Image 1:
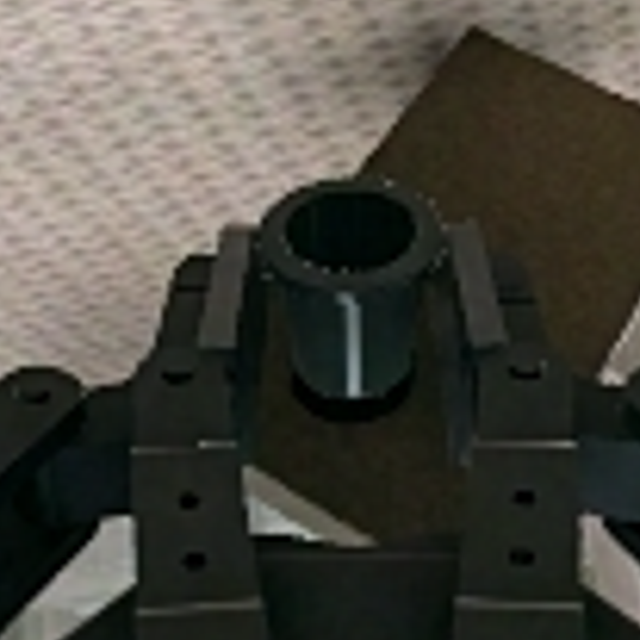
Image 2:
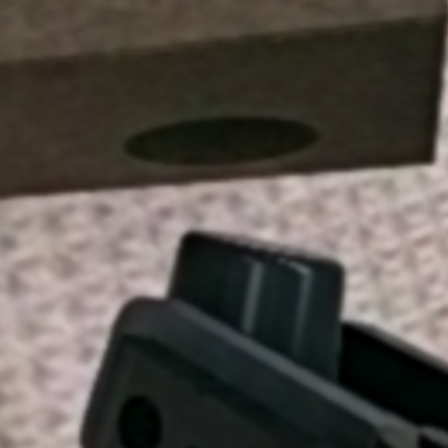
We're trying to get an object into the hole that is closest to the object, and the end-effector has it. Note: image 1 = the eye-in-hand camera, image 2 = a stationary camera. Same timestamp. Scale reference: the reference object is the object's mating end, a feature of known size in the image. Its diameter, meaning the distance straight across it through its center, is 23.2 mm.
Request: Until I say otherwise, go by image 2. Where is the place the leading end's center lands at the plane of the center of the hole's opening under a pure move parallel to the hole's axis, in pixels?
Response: [254, 133]
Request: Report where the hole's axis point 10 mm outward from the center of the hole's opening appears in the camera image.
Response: [226, 218]
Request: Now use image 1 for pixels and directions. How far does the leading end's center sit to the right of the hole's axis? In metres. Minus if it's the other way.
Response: 0.000
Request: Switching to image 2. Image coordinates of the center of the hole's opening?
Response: [220, 142]
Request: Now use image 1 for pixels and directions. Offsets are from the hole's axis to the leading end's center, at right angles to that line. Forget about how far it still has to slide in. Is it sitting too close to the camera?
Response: Yes
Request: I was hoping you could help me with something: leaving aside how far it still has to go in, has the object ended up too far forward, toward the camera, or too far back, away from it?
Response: forward
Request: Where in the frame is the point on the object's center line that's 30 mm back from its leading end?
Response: [350, 230]
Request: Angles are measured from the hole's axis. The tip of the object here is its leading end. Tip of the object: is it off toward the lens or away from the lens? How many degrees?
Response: Toward the lens, 20°
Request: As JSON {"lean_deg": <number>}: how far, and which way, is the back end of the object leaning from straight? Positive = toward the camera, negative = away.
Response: {"lean_deg": -20}
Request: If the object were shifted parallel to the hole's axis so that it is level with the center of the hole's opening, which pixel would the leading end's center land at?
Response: [352, 391]
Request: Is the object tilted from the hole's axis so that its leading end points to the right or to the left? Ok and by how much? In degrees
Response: right, 2°
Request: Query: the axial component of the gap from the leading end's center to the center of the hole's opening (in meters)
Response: 0.014 m
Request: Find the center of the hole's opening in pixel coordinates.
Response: [351, 363]
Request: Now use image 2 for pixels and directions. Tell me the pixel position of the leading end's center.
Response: [264, 244]
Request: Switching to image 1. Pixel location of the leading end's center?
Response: [353, 361]
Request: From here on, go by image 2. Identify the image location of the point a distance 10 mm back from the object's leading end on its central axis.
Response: [249, 323]
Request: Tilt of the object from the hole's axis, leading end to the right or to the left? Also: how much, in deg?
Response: right, 15°
